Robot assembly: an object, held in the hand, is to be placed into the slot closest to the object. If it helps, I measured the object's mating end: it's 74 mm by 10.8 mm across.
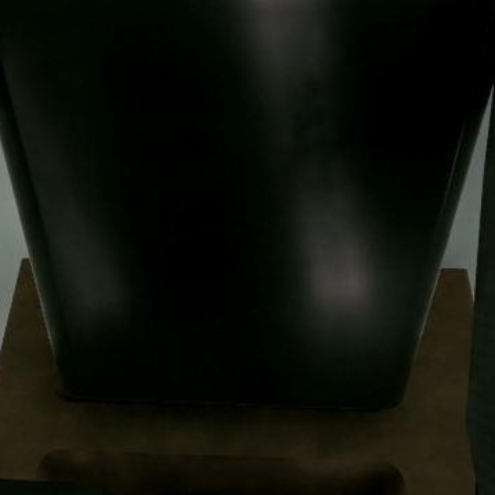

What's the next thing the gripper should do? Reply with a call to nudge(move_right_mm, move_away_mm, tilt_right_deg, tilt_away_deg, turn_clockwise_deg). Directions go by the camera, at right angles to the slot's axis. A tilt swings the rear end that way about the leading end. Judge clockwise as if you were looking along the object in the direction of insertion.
nudge(-1.9, 7.4, 1, 0, -1)

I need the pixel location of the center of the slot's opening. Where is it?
[221, 379]

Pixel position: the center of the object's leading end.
[230, 391]

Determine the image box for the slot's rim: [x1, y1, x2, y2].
[49, 348, 396, 412]

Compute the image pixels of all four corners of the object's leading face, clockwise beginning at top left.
[71, 368], [394, 380], [398, 414], [65, 401]

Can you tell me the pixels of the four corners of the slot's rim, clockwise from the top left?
[58, 348], [389, 358], [396, 412], [49, 401]

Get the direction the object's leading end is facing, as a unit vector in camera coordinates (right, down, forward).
[0.04, 0.63, 0.78]

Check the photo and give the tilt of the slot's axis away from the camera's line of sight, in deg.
35.8

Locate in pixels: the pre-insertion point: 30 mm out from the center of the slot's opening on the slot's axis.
[224, 293]

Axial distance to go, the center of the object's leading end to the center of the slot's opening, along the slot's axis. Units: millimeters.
6 mm

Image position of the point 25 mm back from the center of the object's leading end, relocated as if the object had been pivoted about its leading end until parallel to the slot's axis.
[232, 318]

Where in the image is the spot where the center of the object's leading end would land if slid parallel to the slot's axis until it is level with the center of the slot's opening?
[229, 406]
